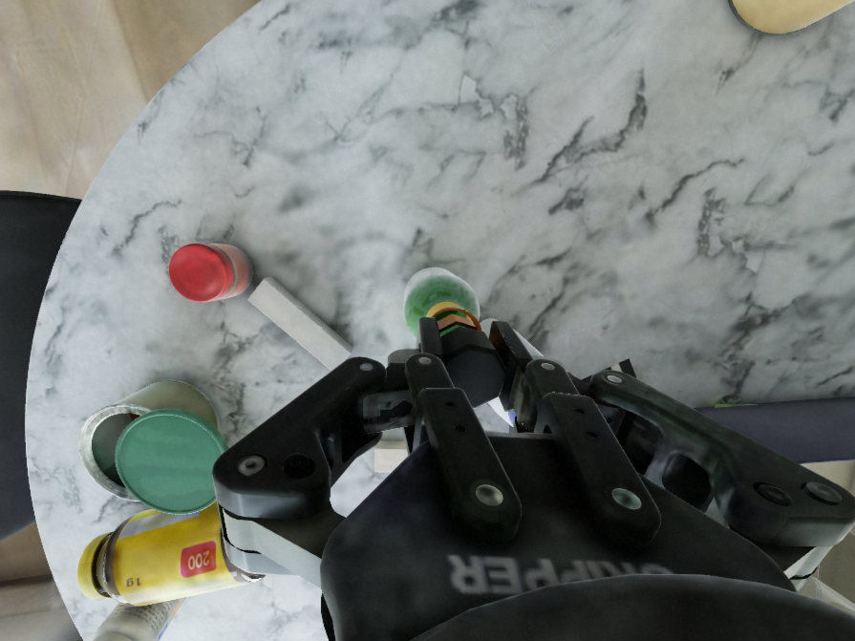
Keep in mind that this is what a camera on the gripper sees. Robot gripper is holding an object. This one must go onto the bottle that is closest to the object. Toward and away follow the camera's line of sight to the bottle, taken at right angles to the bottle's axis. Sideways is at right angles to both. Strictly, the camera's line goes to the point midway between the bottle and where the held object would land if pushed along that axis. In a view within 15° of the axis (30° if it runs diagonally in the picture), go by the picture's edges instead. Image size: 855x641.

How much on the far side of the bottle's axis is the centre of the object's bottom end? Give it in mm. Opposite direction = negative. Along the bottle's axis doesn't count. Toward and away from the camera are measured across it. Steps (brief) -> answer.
Leading end at [461, 355], bottle at [458, 346]
Gap along the axis ≈ 2.4 mm
Pushed straight on, it lands at [461, 353]
Its miss has a component of 7.5 px away from the camera
Scale that way ≈ 2.28 px/mm
Offset = 7.5 / 2.28 = 3.3 mm
Final answer: 3.3
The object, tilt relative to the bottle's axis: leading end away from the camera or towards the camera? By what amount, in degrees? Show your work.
Leading end at [461, 355]
20 mm back along its center line: [471, 377]
If it were straight, that would be at [468, 369]
The difference has a component of 8.1 px away from the camera
At about 2.58 px/mm, that's 8.1 / 2.58 = 3.1 mm
Its tail end leans asin(3.1 / 20) = 9° that way, so its leading end points towards the camera
Final answer: towards, 9°
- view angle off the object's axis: 26°
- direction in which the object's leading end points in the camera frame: [-0.01, -0.37, 0.93]
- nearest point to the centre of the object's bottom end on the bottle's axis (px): [458, 348]
